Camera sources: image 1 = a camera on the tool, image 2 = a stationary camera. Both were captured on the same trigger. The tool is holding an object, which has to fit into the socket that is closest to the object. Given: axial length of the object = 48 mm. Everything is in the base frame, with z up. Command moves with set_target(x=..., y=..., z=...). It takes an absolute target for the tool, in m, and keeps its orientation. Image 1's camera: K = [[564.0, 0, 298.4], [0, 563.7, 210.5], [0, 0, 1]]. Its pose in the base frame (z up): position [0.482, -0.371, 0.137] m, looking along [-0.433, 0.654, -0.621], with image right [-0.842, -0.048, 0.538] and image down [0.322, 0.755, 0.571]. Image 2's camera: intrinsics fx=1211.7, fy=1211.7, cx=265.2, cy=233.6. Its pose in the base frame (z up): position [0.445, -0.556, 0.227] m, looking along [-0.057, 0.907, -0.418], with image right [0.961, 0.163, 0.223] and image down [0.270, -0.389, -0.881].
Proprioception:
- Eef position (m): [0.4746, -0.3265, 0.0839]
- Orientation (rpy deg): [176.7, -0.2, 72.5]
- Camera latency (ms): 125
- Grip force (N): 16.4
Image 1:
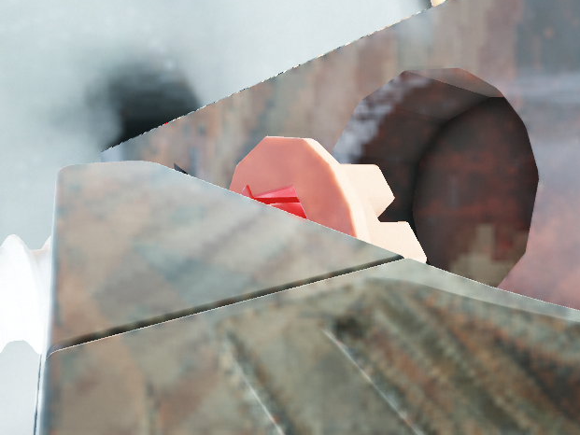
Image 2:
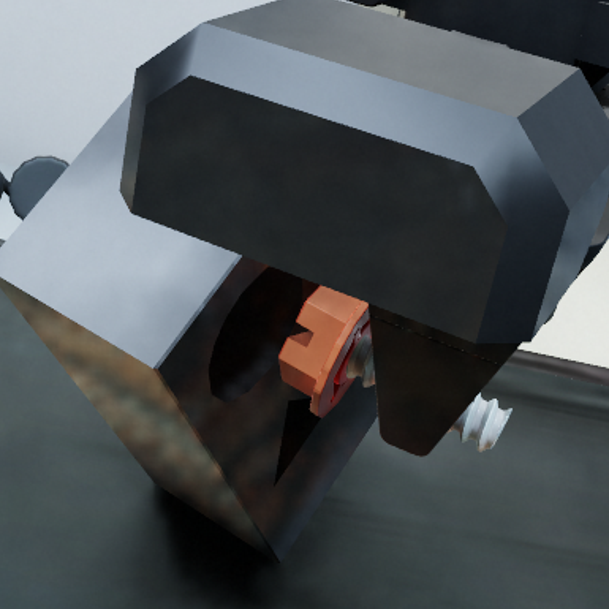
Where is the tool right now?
[0.4746, -0.3265, 0.0839]

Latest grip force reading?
16.4 N
